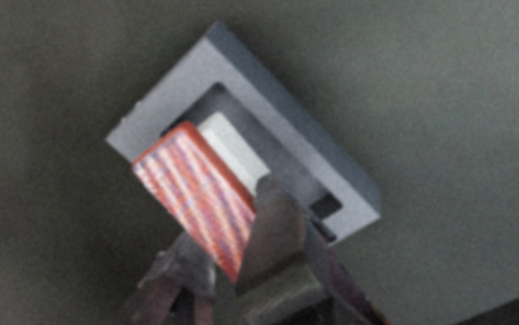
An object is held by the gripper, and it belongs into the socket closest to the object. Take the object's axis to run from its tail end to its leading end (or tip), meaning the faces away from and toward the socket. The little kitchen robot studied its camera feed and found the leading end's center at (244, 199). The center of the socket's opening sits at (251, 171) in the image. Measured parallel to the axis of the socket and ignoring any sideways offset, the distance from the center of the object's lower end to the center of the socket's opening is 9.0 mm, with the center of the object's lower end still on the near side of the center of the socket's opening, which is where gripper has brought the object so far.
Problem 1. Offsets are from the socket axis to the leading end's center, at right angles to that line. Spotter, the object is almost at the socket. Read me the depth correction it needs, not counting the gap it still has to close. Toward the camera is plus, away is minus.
+8.1 mm
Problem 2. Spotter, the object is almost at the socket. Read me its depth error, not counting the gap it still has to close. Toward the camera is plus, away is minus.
-8.1 mm
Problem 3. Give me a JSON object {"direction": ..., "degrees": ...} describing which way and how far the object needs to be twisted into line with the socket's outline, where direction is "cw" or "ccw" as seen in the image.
{"direction": "ccw", "degrees": 4}
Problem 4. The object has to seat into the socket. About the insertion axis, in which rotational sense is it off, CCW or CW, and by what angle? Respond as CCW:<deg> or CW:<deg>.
CW:4
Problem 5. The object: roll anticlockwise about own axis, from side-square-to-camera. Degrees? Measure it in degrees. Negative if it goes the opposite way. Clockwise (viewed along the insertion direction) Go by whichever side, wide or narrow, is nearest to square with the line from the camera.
-34
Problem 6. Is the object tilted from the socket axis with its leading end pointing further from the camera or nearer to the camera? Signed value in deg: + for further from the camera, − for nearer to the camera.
8
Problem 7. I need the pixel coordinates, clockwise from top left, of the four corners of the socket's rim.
(157, 136), (218, 79), (345, 206), (279, 247)
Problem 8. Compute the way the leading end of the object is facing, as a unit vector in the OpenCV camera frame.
[0.17, -0.42, 0.89]
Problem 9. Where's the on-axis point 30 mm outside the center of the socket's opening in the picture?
(236, 216)
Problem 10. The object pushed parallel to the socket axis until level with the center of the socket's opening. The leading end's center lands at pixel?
(248, 187)
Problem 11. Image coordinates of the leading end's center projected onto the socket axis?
(247, 183)
